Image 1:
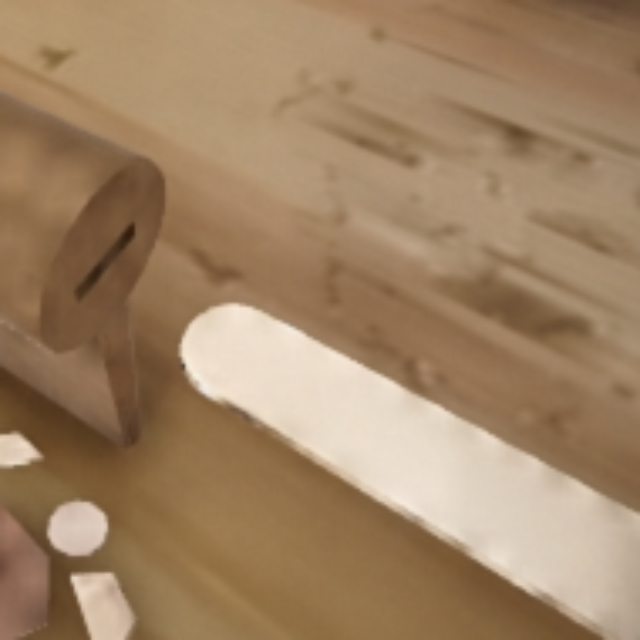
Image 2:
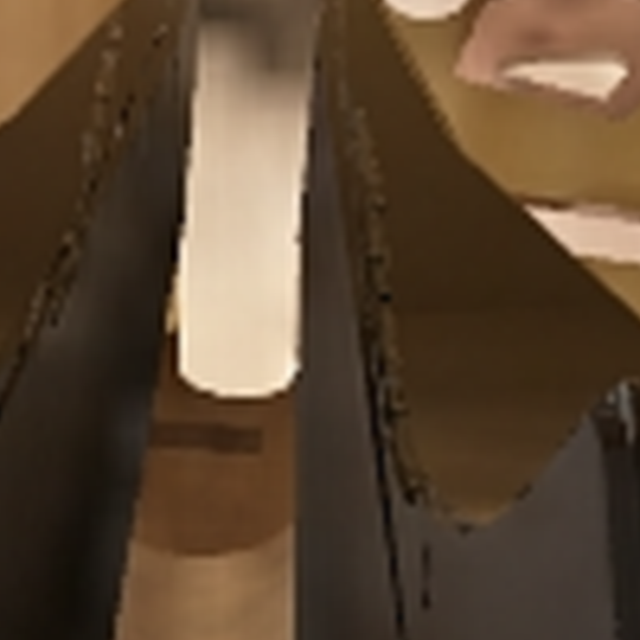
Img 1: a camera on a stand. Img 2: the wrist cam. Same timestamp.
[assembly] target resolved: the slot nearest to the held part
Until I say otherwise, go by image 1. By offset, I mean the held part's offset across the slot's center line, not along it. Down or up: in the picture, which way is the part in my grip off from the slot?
down

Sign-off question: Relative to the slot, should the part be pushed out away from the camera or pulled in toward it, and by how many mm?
Out away from the camera, 3 mm

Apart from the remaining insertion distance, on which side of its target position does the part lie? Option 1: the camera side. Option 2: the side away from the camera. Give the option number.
1
